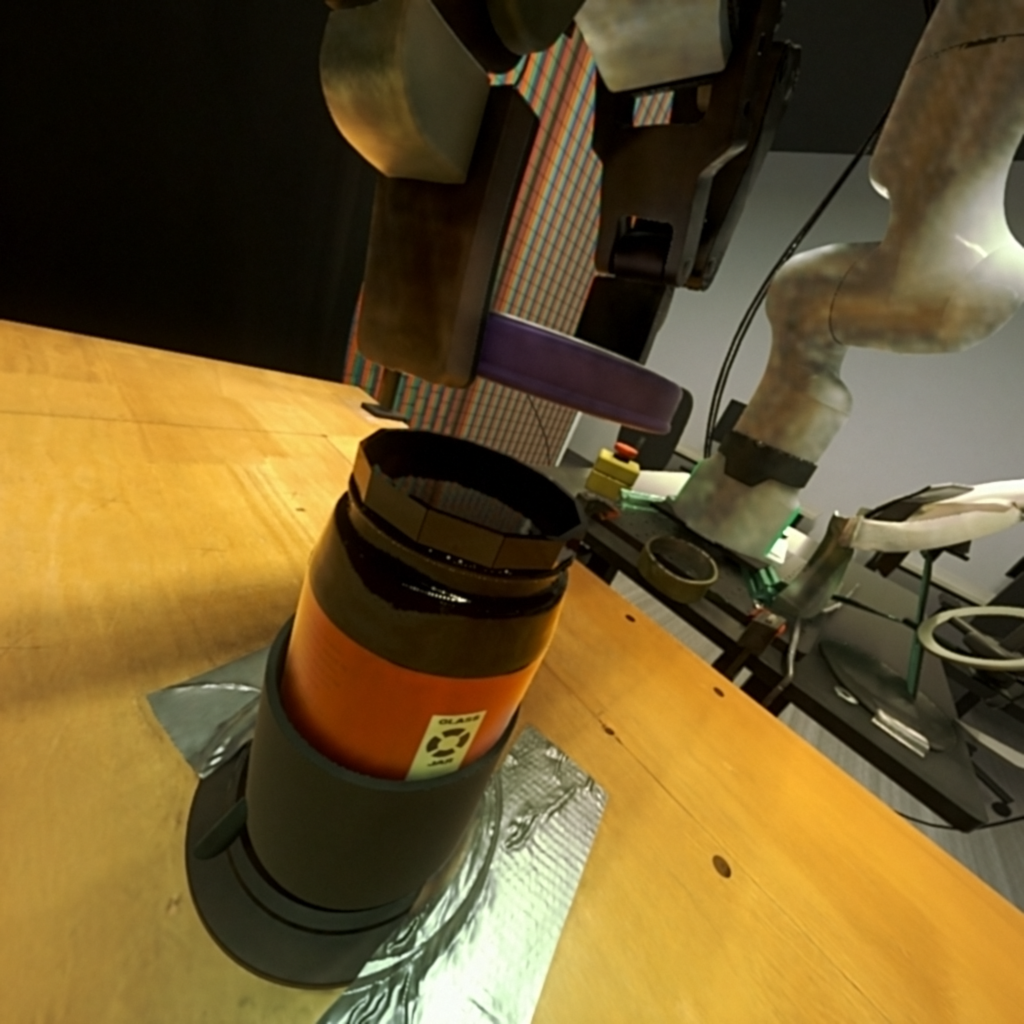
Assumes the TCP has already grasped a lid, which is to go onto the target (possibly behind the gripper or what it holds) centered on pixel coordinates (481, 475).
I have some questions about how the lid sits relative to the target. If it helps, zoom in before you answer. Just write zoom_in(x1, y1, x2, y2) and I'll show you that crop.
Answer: zoom_in(280, 190, 830, 740)
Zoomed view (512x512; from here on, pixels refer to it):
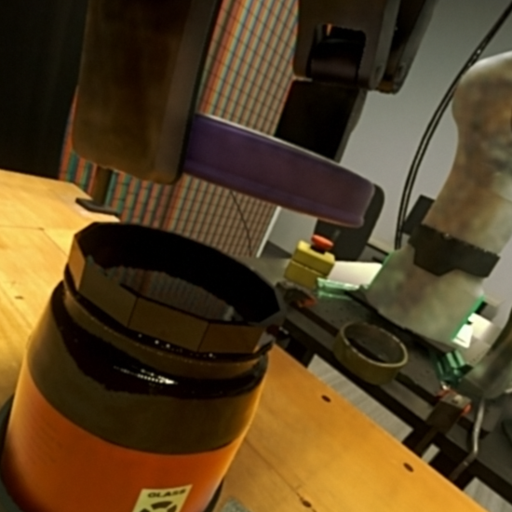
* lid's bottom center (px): [230, 180]
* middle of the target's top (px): [187, 265]
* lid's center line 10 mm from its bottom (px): [243, 138]
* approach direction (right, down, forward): [-0.36, 0.85, 0.38]
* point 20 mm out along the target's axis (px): [213, 196]
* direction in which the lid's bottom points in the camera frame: [-0.31, 0.89, 0.34]
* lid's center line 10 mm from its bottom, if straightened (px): [246, 139]
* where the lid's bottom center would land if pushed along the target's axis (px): [195, 269]
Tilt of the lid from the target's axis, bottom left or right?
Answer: right
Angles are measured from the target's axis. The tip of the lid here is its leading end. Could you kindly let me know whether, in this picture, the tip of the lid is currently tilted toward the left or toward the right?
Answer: The tip is tilted toward the right.
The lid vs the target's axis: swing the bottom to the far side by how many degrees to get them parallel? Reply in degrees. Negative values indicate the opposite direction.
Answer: +2
